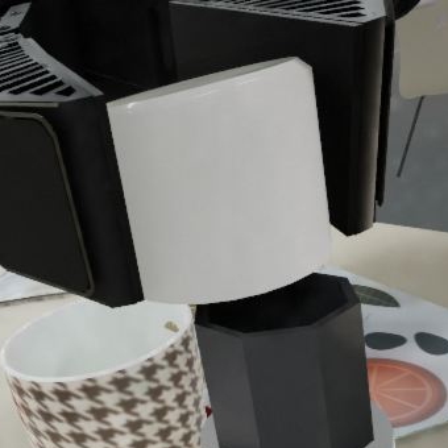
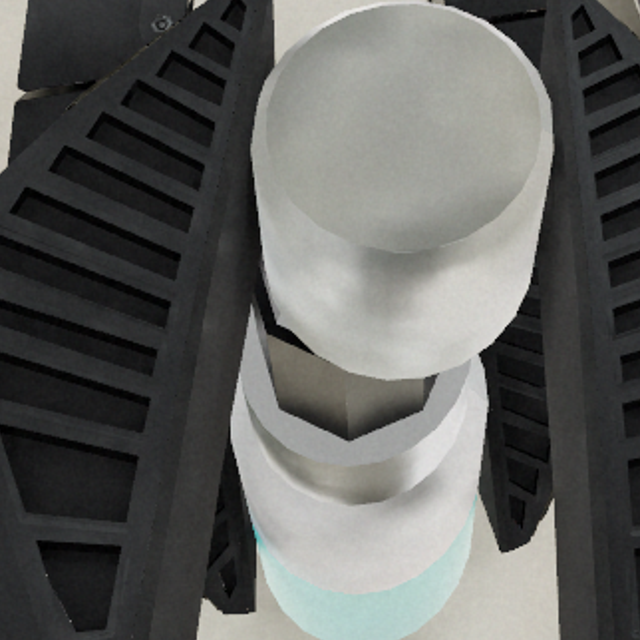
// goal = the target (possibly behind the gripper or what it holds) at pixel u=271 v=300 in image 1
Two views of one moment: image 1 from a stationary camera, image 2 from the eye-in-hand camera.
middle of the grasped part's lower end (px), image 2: [400, 240]
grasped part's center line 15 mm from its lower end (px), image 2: [403, 172]
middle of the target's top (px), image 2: [352, 257]
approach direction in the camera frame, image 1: [0.23, 0.92, 0.32]
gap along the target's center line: 7.8 mm
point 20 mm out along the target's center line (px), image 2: [347, 173]
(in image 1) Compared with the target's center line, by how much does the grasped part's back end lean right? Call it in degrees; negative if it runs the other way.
0
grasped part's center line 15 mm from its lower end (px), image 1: [205, 161]
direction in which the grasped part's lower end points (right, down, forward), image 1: [0.24, 0.91, 0.33]
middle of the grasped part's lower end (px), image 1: [223, 260]
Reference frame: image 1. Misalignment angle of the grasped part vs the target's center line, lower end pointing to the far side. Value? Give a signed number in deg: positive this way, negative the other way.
1
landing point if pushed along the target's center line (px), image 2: [400, 270]
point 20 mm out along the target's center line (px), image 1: [251, 171]
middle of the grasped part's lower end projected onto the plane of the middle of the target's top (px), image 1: [232, 307]
